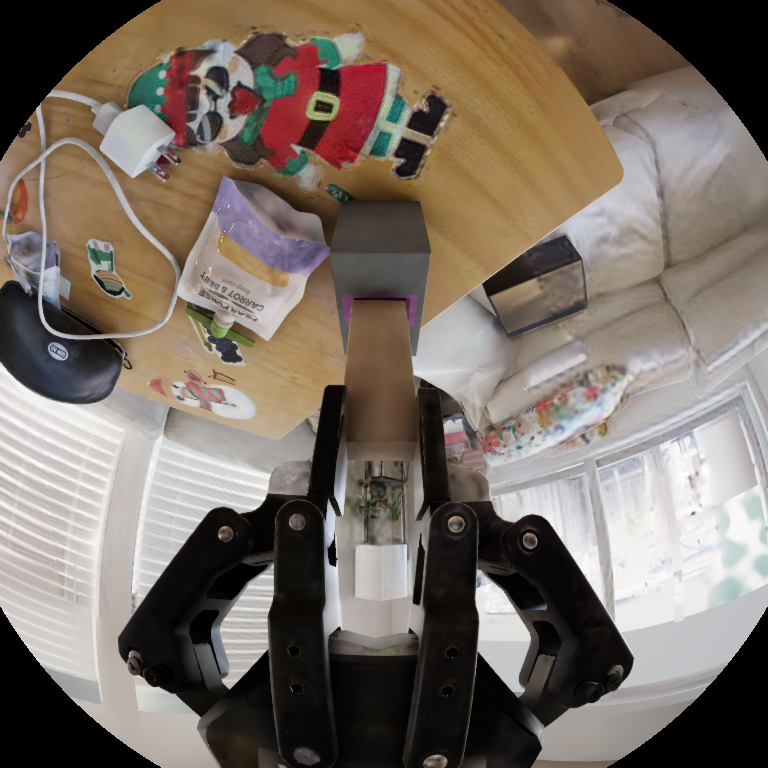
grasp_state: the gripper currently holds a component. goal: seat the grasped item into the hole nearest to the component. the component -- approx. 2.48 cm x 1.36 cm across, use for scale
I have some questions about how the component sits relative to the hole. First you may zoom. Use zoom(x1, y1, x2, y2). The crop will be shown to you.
zoom(260, 260, 520, 520)
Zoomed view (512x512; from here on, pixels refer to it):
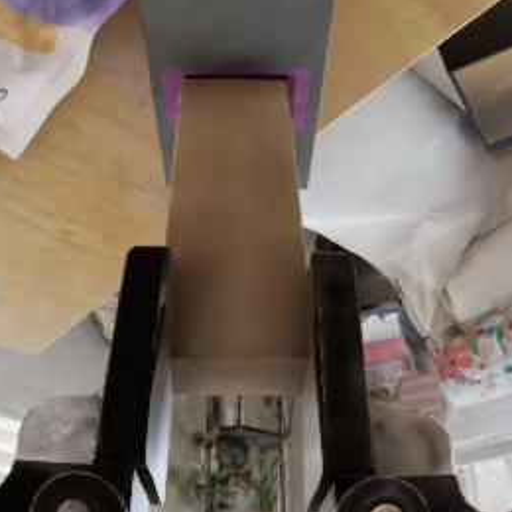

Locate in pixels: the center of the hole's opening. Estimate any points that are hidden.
(235, 100)

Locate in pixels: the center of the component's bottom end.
(233, 101)

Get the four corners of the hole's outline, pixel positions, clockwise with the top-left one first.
(175, 74), (296, 74), (291, 125), (180, 125)

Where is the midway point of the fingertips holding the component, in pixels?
(237, 283)

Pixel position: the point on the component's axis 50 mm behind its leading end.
(234, 261)

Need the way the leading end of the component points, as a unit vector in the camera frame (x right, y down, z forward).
[-0.01, -0.76, 0.65]

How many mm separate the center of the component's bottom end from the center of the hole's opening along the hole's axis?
2.5 mm

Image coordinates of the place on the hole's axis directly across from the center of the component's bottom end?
(235, 107)

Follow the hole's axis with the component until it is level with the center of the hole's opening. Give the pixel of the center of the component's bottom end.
(233, 94)

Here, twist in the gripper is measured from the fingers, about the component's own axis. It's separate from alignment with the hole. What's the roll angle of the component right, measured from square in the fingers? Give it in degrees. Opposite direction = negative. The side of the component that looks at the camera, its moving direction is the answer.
0.8

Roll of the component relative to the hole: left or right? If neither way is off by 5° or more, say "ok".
ok

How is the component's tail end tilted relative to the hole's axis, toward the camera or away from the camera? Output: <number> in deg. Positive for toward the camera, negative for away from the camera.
9.1

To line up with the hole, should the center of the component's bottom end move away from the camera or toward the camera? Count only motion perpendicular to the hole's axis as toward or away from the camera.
Away

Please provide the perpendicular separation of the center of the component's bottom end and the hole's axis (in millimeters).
2.2 mm

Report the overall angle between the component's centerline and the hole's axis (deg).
9.1°
